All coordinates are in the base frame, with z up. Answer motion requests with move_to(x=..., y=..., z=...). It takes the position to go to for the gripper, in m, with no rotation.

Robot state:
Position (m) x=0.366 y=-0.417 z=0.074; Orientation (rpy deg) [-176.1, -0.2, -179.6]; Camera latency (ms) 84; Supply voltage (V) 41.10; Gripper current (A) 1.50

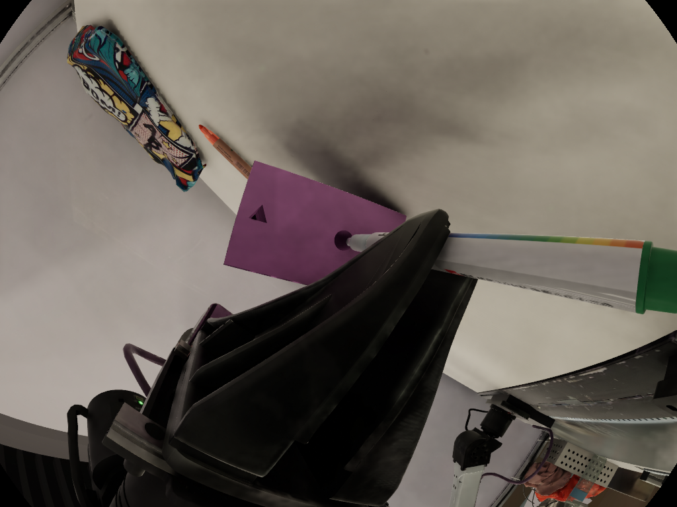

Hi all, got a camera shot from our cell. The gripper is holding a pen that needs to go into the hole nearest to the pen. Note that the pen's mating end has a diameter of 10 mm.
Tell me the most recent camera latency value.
84 ms
